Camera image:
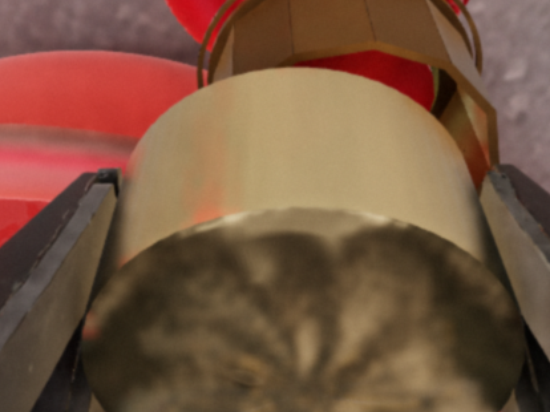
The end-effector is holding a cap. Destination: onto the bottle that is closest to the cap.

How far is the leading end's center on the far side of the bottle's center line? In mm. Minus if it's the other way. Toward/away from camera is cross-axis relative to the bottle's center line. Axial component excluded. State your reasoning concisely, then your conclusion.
Leading end at (295, 205), bottle at (355, 162)
Gap along the axis ≈ 5.3 mm
Pushed straight on, it lands at (293, 175)
Its miss has a component of 6.3 px to the far side
Scale that way ≈ 5.24 px/mm
Offset = 6.3 / 5.24 = 1.2 mm
=> 1.2
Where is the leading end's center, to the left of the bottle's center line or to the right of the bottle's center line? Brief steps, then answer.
Leading end at (295, 205), bottle at (355, 162)
Gap along the axis ≈ 5.3 mm
Pushed straight on, it lands at (293, 175)
Its miss has a component of 63.4 px left
Scale that way ≈ 6.97 px/mm
Offset = 63.4 / 6.97 = 9.1 mm
=> left
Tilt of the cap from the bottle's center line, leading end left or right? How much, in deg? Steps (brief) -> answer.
Leading end at (295, 205)
20 mm back along its center line: (300, 349)
If it were straight, that would be at (305, 348)
The difference has a component of 4.1 px left
At about 8.96 px/mm, that's 4.1 / 8.96 = 0.5 mm
Its back end leans asin(0.5 / 20) = 1° that way, so its leading end points right
=> right, 1 deg
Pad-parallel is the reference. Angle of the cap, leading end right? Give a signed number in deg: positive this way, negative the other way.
-1
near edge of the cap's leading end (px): (274, 65)
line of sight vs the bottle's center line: 45 deg
